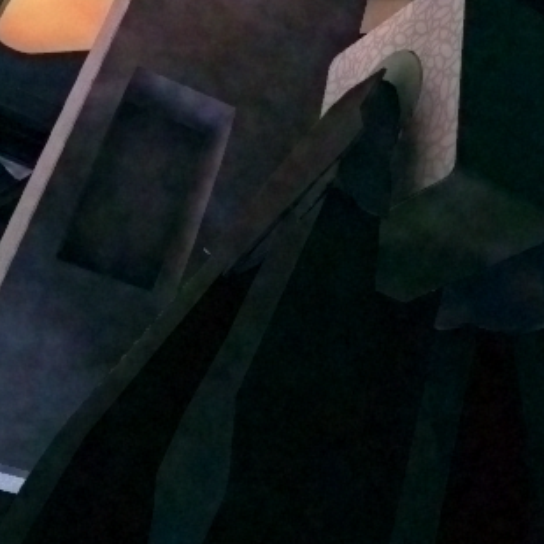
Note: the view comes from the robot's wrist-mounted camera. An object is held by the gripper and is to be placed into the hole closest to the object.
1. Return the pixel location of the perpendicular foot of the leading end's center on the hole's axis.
(227, 114)
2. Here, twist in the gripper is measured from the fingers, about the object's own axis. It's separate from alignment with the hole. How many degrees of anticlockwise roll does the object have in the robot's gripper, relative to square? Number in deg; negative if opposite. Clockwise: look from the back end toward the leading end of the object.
+1
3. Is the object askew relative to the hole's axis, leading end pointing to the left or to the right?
left
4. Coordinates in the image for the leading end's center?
(363, 175)
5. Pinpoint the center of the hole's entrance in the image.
(154, 176)
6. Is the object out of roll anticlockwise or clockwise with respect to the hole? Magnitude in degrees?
anticlockwise, 1°
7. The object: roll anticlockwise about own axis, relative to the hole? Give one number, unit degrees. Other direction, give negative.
+1
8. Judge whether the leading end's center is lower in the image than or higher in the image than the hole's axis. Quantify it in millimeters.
lower, 6 mm
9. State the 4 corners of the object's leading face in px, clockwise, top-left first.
(330, 60), (419, 108), (400, 305), (293, 259)
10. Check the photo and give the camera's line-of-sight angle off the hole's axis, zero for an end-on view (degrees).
23°
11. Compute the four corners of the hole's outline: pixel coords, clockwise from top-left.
(135, 64), (238, 108), (175, 300), (52, 257)
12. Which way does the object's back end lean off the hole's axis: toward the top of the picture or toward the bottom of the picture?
up
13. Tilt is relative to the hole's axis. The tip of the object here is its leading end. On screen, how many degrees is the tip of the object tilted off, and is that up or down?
6°, down
